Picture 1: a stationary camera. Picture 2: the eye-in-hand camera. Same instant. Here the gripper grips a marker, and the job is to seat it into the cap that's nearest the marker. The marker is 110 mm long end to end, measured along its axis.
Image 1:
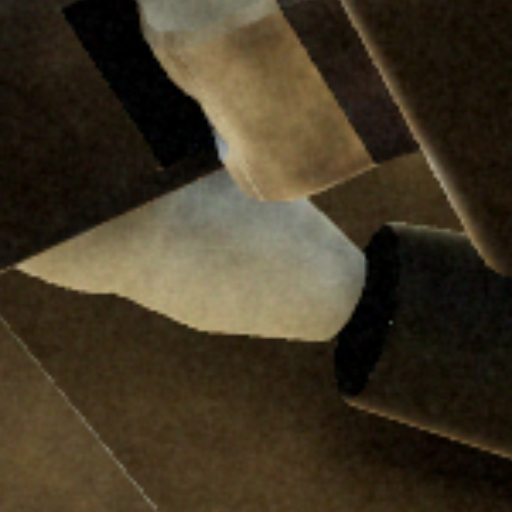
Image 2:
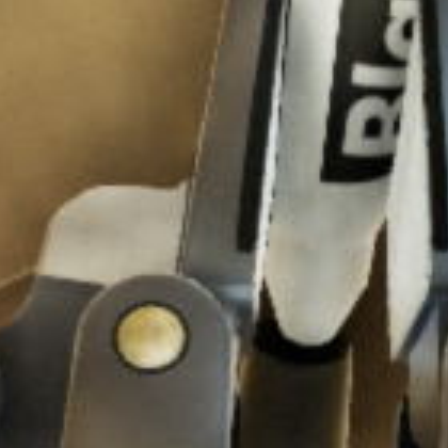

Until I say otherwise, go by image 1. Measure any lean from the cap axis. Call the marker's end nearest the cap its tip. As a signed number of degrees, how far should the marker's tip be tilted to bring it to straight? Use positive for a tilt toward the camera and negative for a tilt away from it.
+9°
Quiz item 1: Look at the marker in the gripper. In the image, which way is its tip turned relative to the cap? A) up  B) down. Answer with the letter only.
B
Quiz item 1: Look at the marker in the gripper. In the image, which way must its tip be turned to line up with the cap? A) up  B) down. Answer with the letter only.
A
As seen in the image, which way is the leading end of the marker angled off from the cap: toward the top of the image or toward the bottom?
bottom
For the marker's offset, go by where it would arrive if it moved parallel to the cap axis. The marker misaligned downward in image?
No
